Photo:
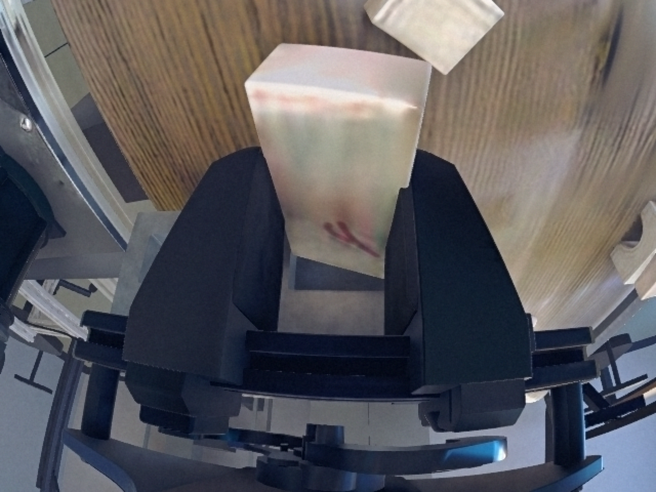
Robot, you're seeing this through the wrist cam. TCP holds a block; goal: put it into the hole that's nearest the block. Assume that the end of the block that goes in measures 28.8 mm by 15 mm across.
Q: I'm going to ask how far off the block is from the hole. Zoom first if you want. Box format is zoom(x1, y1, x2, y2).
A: zoom(140, 30, 510, 400)
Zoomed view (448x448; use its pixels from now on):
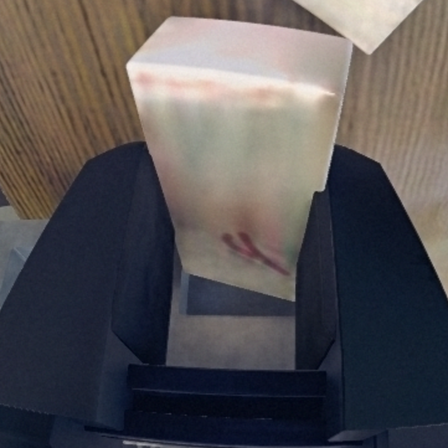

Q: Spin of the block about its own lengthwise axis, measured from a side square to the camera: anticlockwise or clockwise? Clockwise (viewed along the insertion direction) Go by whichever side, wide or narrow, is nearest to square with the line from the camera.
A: Clockwise

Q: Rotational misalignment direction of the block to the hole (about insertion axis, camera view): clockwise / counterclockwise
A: clockwise

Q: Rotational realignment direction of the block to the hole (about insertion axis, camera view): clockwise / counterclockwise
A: counterclockwise

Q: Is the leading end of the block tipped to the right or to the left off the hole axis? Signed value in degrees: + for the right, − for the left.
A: +1

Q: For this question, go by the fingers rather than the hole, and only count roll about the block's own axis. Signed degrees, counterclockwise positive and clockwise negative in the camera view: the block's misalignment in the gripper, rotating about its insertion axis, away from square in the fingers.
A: -15°

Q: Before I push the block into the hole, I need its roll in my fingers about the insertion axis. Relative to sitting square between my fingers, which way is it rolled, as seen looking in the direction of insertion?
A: Clockwise

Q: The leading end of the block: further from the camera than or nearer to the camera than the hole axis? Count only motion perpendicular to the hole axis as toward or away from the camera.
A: Further

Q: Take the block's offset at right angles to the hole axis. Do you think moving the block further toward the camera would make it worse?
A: No

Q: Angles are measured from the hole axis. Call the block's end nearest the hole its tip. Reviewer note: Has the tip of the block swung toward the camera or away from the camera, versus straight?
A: The tip has swung 2° toward the camera.

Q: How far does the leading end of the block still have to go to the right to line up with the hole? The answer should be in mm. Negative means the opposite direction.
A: 0

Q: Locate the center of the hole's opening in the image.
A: (246, 280)

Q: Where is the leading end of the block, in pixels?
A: (247, 262)

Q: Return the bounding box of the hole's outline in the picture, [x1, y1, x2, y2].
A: [178, 246, 313, 316]

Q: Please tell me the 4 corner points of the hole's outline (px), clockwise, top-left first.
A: (183, 246), (308, 248), (313, 316), (178, 314)

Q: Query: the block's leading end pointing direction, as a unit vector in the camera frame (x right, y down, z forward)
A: [0.05, 0.49, 0.87]

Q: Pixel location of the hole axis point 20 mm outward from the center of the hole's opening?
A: (247, 239)

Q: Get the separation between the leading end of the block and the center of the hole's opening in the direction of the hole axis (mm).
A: 2 mm

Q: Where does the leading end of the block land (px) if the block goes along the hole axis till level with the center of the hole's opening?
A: (247, 266)

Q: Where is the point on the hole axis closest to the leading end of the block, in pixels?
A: (246, 276)

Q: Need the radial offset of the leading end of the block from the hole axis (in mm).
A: 4 mm
